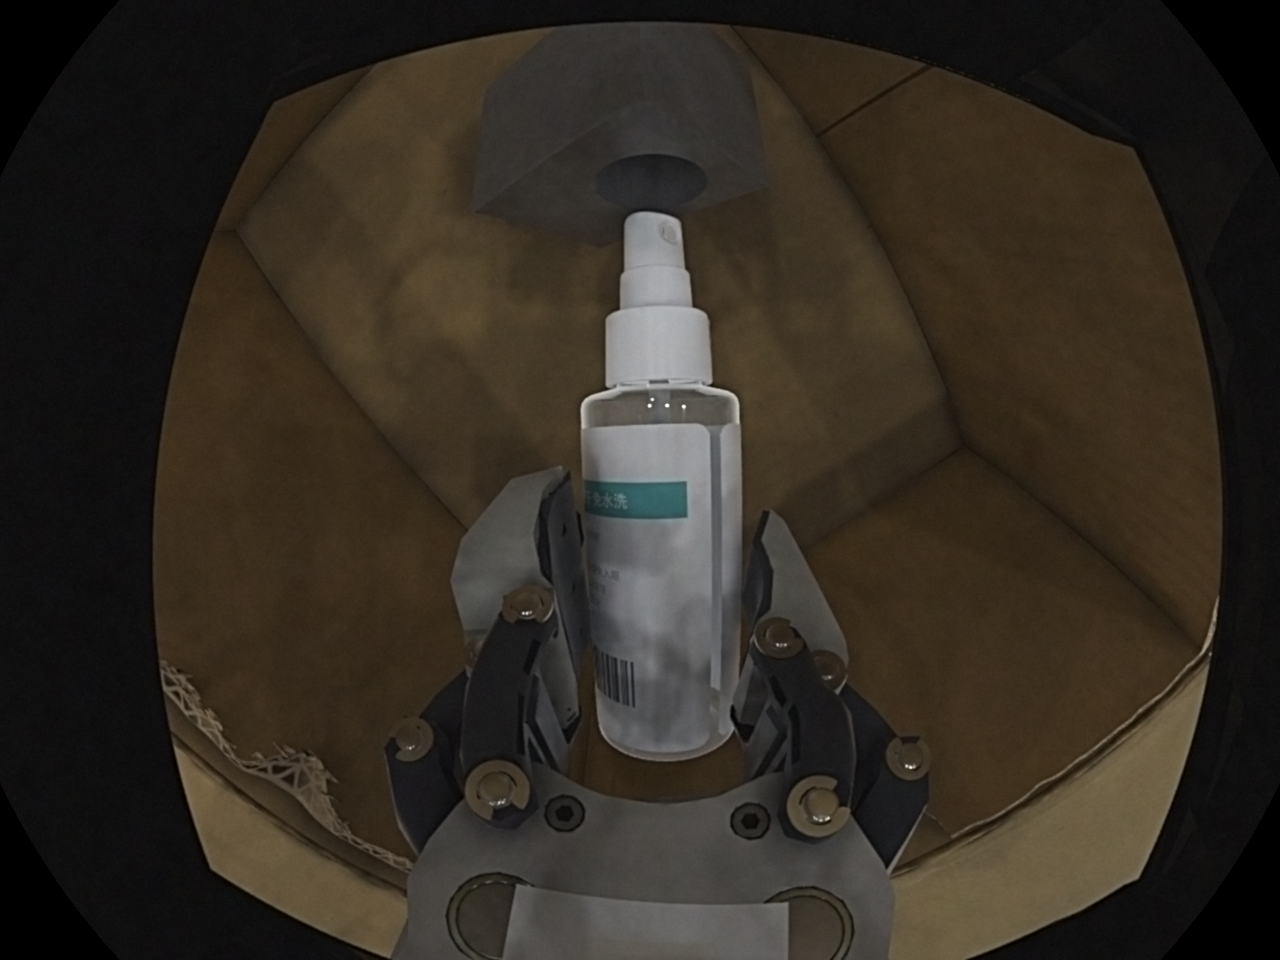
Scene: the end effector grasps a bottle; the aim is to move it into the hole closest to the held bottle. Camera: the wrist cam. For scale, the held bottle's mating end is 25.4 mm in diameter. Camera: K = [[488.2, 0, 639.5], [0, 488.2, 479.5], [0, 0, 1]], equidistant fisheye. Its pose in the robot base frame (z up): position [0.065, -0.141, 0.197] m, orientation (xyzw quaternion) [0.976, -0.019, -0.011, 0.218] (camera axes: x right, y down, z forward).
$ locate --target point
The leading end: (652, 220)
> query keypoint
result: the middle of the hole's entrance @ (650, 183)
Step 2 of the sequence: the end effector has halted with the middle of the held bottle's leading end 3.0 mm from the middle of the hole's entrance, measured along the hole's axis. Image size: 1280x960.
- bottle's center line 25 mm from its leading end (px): (656, 309)
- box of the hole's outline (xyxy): [593, 153, 707, 208]
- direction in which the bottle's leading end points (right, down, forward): [-0.03, -1.00, -0.09]
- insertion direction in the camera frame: [-0.03, -1.00, -0.07]
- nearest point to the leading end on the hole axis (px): (651, 194)
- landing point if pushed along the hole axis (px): (652, 211)
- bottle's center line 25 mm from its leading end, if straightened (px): (656, 308)
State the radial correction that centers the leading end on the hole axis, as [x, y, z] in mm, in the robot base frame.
[-0.3, 5.3, 13.9]
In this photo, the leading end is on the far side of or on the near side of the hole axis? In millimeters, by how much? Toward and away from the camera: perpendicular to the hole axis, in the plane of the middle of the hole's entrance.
14.8 mm to the far side
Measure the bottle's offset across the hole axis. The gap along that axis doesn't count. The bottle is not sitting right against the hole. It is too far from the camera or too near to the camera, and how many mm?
Too far from the camera, by 14.8 mm.
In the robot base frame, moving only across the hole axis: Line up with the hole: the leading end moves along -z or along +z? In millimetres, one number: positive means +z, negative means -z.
+13.9
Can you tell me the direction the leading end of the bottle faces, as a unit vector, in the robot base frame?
[0.00, 0.94, -0.34]
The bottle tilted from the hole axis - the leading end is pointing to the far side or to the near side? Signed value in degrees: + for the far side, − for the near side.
-1
